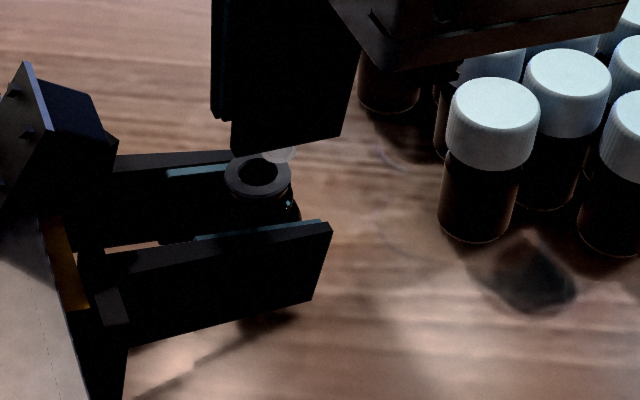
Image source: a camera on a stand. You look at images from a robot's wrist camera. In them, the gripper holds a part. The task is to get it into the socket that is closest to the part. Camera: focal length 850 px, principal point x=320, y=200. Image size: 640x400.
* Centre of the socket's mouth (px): x=257, y=172
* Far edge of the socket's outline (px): x=257, y=158
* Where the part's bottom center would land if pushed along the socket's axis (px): x=278, y=166
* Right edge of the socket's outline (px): x=277, y=171
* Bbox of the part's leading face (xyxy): [260, 138, 296, 163]
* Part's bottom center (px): x=278, y=150
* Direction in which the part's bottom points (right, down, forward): [-0.06, 0.66, 0.75]
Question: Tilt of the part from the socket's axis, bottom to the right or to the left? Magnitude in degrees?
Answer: 2° left
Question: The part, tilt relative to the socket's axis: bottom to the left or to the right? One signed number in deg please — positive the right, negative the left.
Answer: -2
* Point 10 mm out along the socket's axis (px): x=256, y=146
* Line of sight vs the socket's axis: 46°
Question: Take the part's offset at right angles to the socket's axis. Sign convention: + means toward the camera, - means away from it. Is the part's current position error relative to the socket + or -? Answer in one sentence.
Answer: The error is -.
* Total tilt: 3°
